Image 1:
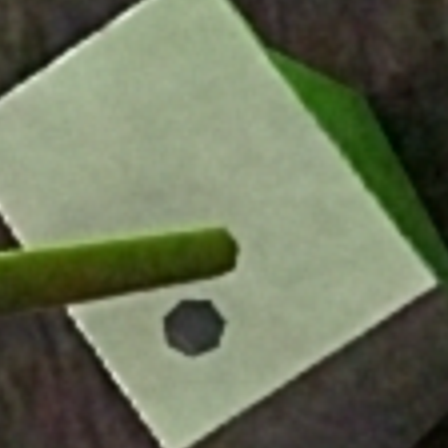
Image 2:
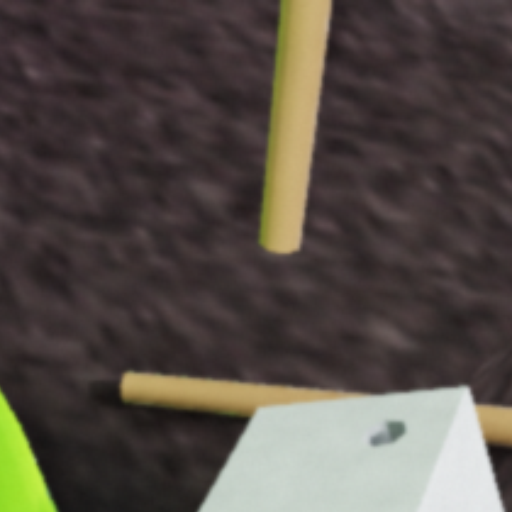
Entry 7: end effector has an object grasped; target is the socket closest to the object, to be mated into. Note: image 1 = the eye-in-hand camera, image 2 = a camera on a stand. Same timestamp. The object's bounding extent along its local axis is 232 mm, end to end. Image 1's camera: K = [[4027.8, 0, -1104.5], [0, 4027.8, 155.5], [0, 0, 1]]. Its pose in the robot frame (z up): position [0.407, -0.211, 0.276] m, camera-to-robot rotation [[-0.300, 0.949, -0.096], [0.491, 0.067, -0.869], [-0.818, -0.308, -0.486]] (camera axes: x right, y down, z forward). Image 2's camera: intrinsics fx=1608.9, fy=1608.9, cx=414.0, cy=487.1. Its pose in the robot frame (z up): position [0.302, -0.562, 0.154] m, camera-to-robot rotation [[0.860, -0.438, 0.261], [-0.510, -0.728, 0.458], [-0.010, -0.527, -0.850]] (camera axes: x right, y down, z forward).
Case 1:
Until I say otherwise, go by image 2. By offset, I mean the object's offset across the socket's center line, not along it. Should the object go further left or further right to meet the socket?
right
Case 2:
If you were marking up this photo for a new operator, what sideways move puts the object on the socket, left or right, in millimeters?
Right, 4.7 mm
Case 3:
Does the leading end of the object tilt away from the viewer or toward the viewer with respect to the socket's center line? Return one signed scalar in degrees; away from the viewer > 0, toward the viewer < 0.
6.1
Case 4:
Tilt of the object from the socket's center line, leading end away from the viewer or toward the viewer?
Away
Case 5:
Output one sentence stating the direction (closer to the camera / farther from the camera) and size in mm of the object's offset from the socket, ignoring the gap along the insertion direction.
The object is 5.0 mm farther from the camera.
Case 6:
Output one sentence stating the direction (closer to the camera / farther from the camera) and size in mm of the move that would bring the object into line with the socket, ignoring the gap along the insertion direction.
Move it 5.0 mm closer to the camera.
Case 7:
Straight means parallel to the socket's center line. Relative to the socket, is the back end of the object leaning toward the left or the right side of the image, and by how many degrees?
Toward the right side, 22.4 degrees
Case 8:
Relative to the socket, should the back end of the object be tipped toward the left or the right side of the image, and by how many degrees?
Toward the left side, 22.4 degrees
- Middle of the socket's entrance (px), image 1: [193, 327]
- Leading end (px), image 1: [214, 251]
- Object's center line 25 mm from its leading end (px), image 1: [65, 275]
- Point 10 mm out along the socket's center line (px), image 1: [170, 304]
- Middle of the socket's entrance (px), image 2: [384, 433]
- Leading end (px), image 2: [279, 244]
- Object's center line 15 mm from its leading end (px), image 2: [293, 117]
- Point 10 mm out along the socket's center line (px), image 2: [361, 359]
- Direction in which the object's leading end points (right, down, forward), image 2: [-0.15, 0.82, 0.56]
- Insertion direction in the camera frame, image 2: [0.25, 0.81, 0.53]
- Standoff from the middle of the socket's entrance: 24.3 mm
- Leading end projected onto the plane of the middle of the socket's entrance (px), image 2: [340, 425]
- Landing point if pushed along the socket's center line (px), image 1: [270, 310]
